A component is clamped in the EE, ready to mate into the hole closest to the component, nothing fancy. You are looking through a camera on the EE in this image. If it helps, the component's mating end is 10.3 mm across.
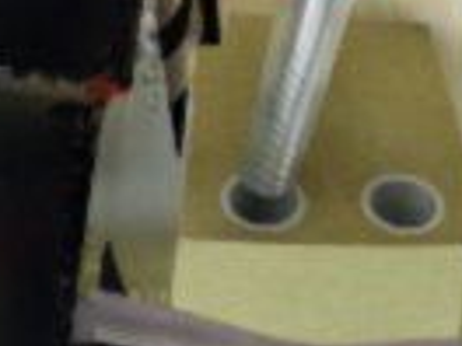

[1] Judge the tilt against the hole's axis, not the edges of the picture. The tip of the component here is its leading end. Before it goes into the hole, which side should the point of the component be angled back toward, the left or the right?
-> It should be angled back toward the right.

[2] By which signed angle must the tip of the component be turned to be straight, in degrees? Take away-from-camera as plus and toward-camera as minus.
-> -3°

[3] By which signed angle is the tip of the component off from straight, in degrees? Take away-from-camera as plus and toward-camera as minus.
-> +3°

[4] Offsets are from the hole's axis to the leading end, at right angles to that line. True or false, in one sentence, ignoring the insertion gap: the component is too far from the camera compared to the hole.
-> True, it is too far from the camera.

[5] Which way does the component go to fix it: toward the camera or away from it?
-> Toward the camera, 1.6 mm.

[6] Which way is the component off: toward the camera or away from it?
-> Away from the camera, 1.6 mm.
